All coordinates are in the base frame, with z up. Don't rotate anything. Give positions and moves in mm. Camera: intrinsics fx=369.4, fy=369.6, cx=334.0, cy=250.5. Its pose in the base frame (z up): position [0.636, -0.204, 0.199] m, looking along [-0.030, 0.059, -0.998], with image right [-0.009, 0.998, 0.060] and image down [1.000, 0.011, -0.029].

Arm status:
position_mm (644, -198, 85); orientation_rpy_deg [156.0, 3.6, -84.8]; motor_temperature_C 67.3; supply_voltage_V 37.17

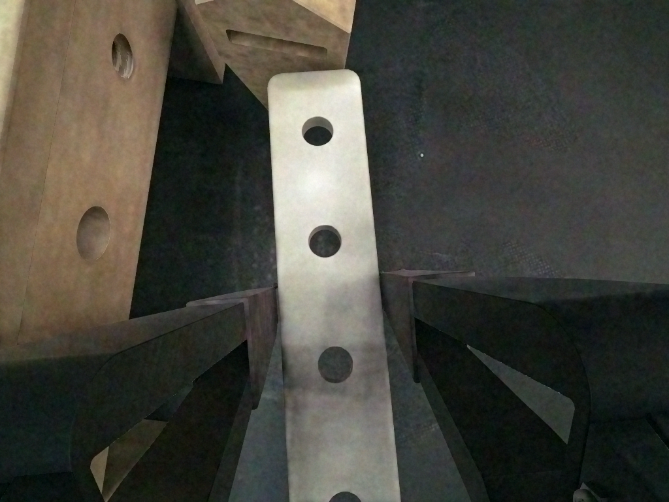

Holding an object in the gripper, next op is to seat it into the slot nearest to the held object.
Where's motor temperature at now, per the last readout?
67.3 C
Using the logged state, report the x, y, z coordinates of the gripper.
(644, -198, 85)
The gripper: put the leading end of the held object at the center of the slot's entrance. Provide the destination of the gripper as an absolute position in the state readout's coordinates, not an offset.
(639, -209, 93)
